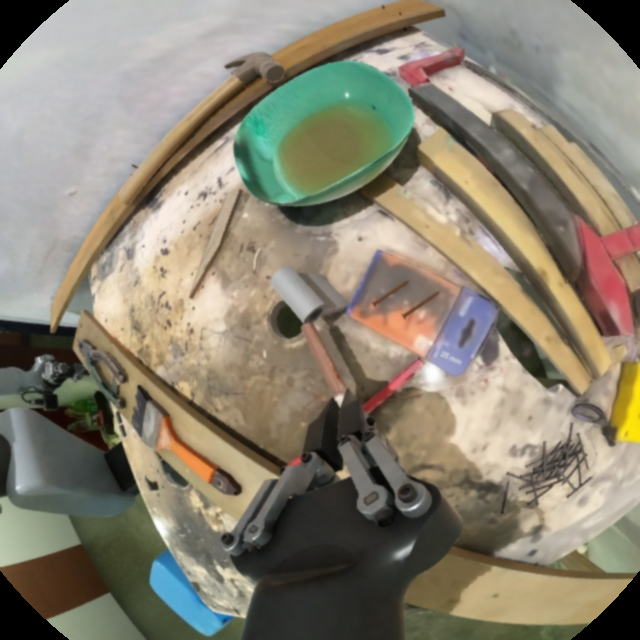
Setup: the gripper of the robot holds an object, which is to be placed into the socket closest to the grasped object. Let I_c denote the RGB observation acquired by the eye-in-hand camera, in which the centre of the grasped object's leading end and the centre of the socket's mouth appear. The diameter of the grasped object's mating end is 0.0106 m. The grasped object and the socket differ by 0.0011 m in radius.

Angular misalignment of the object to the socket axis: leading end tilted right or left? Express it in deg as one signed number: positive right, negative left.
+13

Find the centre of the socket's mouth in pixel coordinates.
(315, 314)

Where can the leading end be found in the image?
(306, 324)

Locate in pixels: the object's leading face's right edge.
(312, 321)

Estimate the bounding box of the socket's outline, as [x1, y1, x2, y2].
[308, 308, 322, 320]

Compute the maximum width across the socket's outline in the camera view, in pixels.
18 px

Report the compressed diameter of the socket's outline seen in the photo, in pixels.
6 px

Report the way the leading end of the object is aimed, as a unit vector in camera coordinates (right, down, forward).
[-0.44, -0.84, 0.33]

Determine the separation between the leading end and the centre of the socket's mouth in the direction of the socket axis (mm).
2.0 mm

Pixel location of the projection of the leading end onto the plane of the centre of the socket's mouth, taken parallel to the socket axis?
(304, 322)
